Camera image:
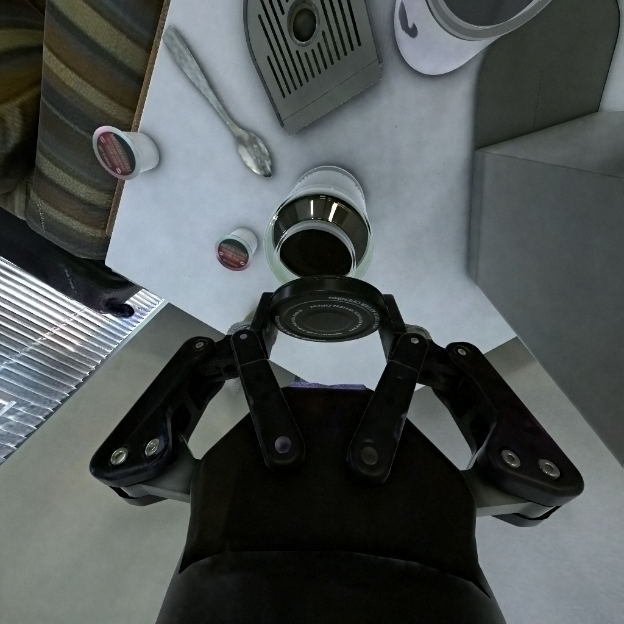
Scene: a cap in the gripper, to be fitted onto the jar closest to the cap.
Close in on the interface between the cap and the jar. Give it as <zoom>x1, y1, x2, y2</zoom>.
<zoom>240, 180, 450, 390</zoom>
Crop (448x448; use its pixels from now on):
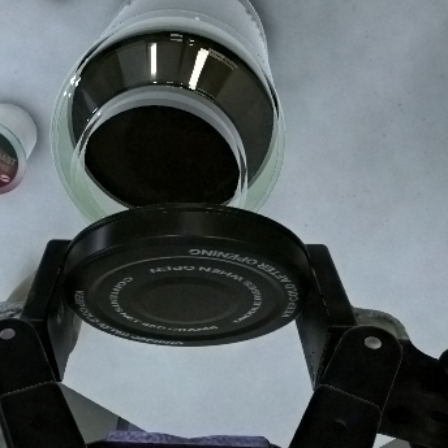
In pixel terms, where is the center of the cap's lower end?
(185, 272)
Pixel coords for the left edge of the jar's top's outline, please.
(68, 173)
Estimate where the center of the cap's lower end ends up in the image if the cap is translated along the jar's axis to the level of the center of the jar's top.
(192, 202)
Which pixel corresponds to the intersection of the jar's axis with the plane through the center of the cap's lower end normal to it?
(142, 255)
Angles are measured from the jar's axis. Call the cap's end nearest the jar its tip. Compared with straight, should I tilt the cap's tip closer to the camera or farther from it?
Farther from the camera.
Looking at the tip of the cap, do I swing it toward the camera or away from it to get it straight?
Away
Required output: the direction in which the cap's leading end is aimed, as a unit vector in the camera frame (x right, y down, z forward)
[0.03, -0.89, 0.46]
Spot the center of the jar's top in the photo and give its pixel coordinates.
(157, 187)
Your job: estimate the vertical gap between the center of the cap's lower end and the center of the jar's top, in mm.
42.2 mm
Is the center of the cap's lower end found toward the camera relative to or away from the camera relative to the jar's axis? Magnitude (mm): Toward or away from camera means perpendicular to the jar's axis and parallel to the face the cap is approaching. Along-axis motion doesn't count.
Away, 3.4 mm
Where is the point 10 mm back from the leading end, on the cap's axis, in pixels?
(185, 305)
